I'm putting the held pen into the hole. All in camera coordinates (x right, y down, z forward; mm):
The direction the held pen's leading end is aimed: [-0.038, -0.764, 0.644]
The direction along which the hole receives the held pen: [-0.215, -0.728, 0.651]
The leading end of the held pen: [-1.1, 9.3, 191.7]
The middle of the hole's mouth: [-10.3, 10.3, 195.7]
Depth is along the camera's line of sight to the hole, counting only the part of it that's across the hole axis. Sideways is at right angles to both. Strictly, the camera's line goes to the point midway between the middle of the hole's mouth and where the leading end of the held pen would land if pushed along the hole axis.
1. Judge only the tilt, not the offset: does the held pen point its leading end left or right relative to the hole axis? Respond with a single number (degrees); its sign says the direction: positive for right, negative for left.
10
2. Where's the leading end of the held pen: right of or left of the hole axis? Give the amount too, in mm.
9.1 mm right
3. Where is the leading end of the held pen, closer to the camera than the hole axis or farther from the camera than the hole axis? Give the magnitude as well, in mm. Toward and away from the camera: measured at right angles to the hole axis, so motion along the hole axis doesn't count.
2.4 mm closer
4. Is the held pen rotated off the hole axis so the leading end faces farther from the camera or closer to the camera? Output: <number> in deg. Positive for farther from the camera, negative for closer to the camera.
0
